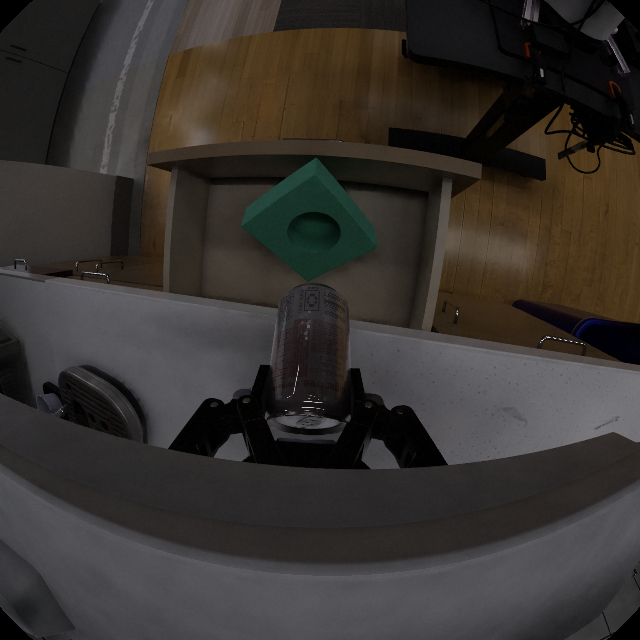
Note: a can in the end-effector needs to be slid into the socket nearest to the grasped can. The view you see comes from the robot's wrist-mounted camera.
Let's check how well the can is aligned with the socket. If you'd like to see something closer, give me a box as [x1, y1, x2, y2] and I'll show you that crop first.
[90, 120, 470, 500]
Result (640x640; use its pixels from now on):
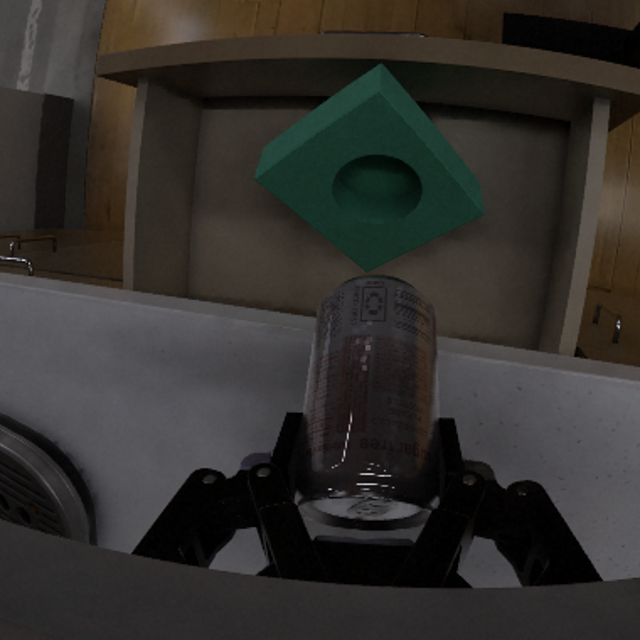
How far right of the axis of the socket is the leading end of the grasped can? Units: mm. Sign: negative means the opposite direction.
3.1
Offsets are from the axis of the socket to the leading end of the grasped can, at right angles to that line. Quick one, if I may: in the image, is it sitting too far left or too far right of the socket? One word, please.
right
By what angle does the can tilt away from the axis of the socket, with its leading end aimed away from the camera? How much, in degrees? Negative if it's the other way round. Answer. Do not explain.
1
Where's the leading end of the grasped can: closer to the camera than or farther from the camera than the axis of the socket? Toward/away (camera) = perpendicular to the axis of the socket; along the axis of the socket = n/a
Closer
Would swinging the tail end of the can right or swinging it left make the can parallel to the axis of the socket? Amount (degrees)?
Right, 1°
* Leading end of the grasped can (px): [377, 305]
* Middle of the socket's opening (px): [377, 191]
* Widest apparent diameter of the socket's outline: 90 px
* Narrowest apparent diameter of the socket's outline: 68 px
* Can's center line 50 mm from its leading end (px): [372, 394]
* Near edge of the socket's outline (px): [378, 154]
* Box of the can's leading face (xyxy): [329, 273, 424, 332]
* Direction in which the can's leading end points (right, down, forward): [0.03, -0.82, 0.57]
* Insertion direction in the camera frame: [0.02, -0.83, 0.56]
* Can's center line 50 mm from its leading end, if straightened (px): [373, 395]
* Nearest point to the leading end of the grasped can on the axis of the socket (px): [370, 322]
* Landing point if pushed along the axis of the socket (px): [382, 173]
